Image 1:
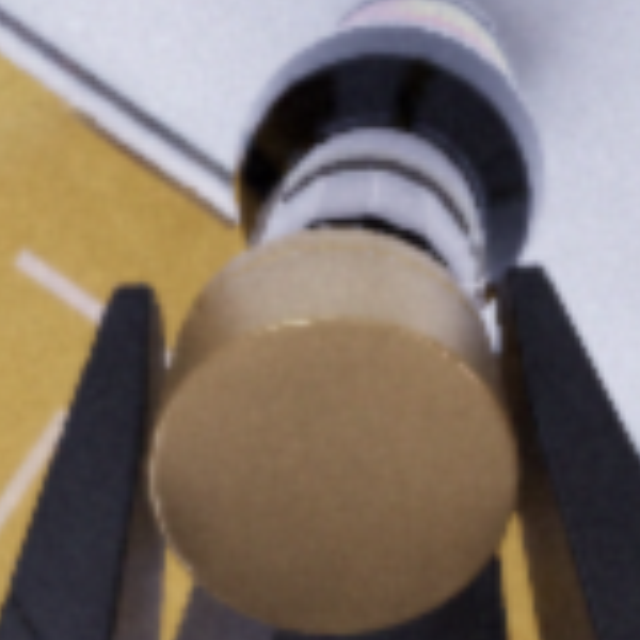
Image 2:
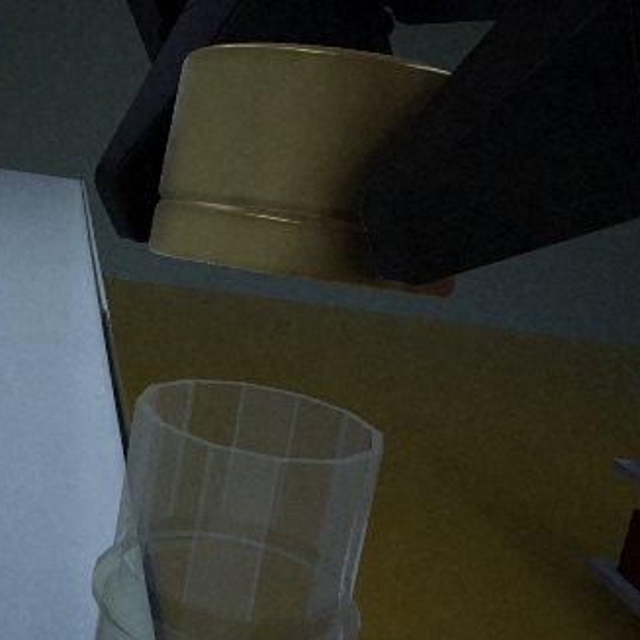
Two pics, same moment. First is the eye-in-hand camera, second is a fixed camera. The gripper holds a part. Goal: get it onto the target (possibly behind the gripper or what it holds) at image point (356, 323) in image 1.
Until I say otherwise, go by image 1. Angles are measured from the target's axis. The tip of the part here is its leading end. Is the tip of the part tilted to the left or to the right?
The tip is tilted to the left.
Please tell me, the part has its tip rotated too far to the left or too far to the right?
Too far to the left.
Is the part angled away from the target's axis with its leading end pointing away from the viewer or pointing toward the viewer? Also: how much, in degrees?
toward, 4°
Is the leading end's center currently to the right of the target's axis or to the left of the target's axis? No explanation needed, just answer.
left
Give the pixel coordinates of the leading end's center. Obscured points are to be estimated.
[334, 380]
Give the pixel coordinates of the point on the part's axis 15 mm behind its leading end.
[339, 444]
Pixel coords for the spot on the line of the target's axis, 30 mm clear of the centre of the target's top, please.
[342, 416]
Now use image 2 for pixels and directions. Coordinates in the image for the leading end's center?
[297, 274]
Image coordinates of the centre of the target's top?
[259, 417]
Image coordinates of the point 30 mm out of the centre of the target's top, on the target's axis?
[303, 185]
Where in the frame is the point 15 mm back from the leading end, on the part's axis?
[318, 152]
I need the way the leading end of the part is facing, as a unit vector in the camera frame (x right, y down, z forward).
[-0.15, 0.98, 0.12]
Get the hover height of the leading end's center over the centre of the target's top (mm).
19.3 mm
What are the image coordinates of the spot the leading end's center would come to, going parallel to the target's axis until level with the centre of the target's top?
[269, 421]
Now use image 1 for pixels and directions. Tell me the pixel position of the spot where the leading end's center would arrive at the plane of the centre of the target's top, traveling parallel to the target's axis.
[344, 325]
